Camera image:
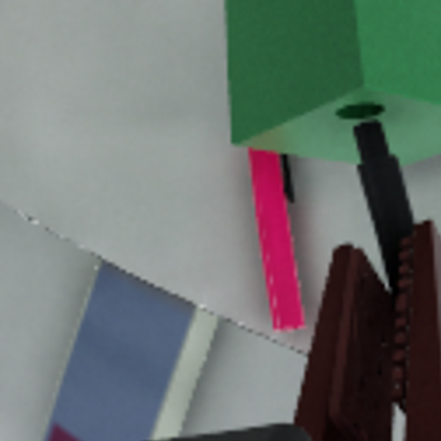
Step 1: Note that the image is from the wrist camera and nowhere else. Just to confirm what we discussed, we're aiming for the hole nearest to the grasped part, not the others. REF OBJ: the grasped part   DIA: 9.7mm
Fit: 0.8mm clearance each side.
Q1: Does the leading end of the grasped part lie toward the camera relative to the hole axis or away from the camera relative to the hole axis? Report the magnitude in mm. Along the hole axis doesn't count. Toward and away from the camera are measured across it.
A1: Can't tell exactly from this view: somewhere between 0.0 mm and 12.0 mm away. I'd look again from closer, or from another side.
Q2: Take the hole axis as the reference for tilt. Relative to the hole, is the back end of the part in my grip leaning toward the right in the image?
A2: Yes
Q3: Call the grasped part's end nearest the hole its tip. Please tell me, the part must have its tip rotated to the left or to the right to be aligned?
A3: To the right.
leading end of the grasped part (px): x=367, y=126
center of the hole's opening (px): x=360, y=111
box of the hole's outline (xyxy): [335, 102, 384, 119]
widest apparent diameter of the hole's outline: 50 px
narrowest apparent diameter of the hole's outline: 16 px
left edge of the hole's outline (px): x=335, y=114
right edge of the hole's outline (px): x=384, y=108
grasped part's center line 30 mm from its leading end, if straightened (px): x=382, y=255
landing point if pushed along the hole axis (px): x=365, y=113
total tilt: 8 degrees
